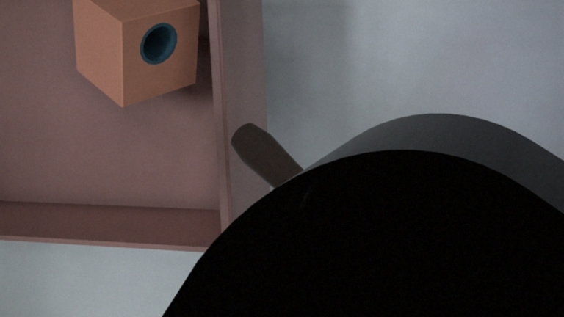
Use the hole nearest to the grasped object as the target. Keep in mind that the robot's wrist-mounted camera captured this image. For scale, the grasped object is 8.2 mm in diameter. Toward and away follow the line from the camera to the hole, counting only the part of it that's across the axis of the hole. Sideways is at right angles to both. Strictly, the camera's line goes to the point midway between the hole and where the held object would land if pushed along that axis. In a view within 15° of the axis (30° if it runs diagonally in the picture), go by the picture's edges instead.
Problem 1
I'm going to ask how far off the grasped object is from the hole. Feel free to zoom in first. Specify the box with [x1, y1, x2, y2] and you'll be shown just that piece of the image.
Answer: [30, 0, 310, 280]
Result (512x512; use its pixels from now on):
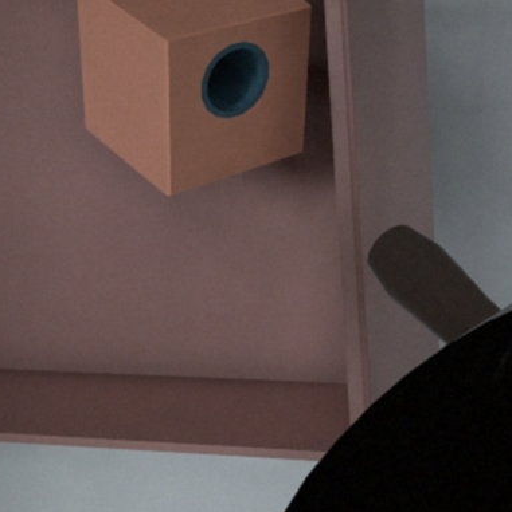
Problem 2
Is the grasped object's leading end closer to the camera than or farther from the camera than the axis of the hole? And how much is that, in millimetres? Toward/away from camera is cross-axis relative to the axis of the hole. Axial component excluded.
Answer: 6 mm closer
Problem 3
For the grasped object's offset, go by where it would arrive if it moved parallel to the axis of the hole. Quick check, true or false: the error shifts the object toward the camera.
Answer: True
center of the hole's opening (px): (235, 80)
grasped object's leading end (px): (390, 248)
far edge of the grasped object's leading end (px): (404, 258)
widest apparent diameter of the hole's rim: 69 px
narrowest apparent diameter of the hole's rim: 51 px
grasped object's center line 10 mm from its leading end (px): (444, 299)
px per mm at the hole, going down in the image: 7.2
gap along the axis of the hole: 42 mm
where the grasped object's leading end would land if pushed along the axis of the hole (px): (185, 97)
